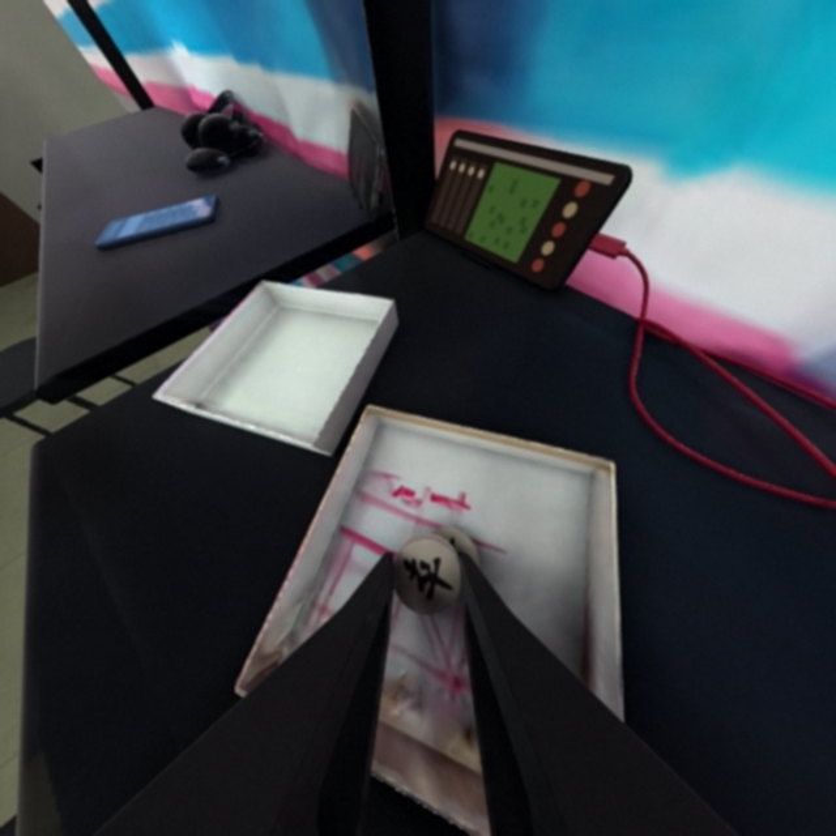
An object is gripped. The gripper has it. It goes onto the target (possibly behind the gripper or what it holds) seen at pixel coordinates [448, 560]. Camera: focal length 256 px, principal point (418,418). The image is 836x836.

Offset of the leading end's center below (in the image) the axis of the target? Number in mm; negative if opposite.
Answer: 2

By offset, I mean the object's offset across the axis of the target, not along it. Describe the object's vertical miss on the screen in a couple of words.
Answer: Too far down

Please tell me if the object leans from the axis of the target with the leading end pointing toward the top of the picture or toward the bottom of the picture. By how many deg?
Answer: 18° up

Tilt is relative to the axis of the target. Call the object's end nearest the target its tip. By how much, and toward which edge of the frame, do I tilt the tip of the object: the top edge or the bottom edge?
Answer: 18° toward the bottom edge
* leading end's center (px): (427,566)
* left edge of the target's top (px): (417,560)
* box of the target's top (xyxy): [418, 527, 479, 596]
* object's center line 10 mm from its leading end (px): (427,576)
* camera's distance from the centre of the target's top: 12.7 cm
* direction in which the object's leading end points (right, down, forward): [0.04, 0.19, 0.98]

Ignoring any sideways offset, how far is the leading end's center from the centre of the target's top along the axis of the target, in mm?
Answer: Hard to tell from nearly end-on: roughly 0 to 13 mm. A look from the side would settle it.
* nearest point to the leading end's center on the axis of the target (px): (448,560)
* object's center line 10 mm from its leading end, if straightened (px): (425,566)
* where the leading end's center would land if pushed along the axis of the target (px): (428,566)
